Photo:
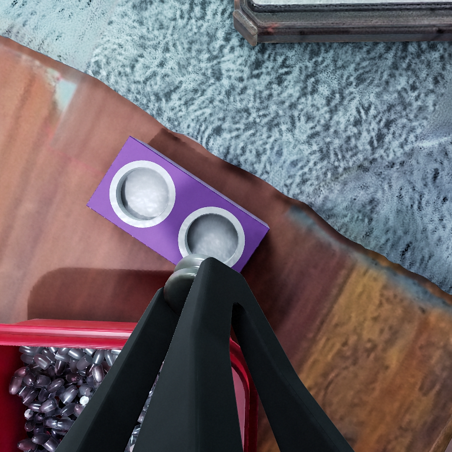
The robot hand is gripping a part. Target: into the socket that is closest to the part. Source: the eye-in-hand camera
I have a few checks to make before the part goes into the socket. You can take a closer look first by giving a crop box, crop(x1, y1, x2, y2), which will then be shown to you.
crop(140, 180, 290, 330)
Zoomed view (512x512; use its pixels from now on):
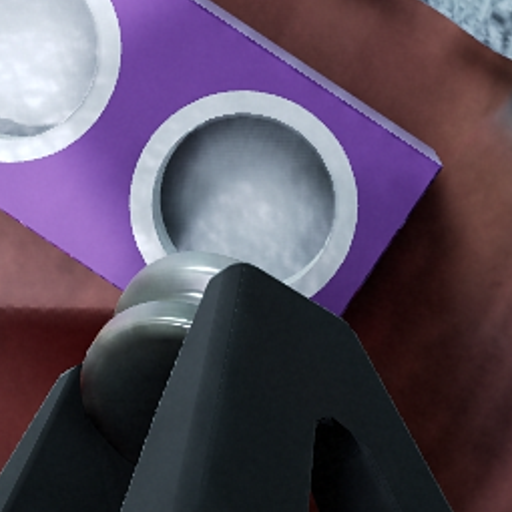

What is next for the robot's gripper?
Tilt the part's tail end 10° right and 23° toward the top of the picture, pivoting on its leading end. Move the part 7.2 mm toward the top of the picture. Then guide it straight in.

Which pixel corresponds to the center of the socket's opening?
(243, 205)

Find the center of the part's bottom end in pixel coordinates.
(212, 331)

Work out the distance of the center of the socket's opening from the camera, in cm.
16.7 cm

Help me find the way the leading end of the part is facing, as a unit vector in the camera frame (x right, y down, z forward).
[0.23, -0.46, 0.86]

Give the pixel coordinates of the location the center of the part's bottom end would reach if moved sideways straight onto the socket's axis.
(204, 250)

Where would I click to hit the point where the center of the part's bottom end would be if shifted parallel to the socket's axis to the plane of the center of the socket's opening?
(249, 268)
